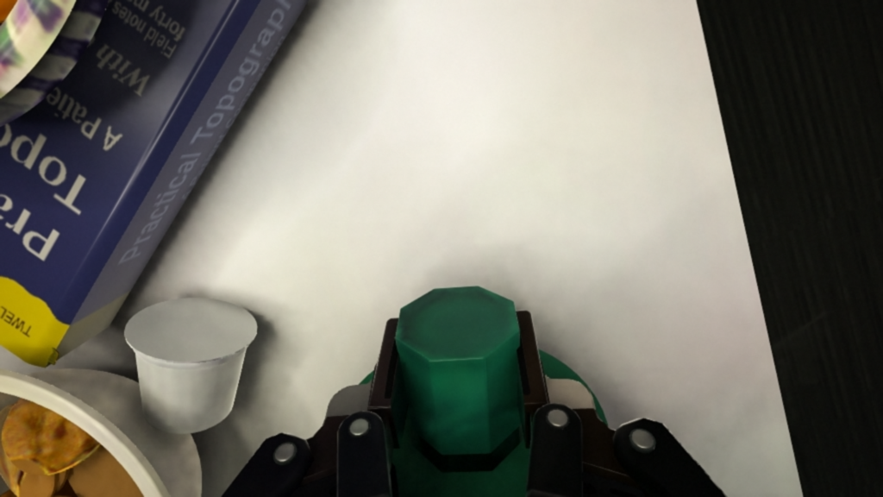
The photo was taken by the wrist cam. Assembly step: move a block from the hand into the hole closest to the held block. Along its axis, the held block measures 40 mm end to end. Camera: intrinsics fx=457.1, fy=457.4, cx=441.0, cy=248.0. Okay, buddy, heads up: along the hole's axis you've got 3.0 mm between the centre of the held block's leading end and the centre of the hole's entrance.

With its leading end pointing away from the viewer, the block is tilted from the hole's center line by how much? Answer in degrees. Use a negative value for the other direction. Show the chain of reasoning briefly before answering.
Leading end at (465, 409)
30 mm back along its center line: (457, 341)
If it were straight, that would be at (457, 342)
The difference has a component of 0.7 px away from the viewer
At about 2.02 px/mm, that's 0.7 / 2.02 = 0.3 mm
Its tail end leans asin(0.3 / 30) = 1° that way, so its leading end points toward the viewer
Final answer: -1
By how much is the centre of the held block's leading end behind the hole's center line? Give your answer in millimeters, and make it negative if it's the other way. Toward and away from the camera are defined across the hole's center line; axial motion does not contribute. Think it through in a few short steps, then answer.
Leading end at (465, 409), hole at (465, 422)
Gap along the axis ≈ 3.0 mm
Pushed straight in, it lands at (465, 415)
Its miss has a component of 6.7 px away from the viewer
Scale that way ≈ 2.27 px/mm
Offset = 6.7 / 2.27 = 3.0 mm
Final answer: +3.0
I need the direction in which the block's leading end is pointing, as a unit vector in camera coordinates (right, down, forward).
[0.10, 0.89, 0.45]
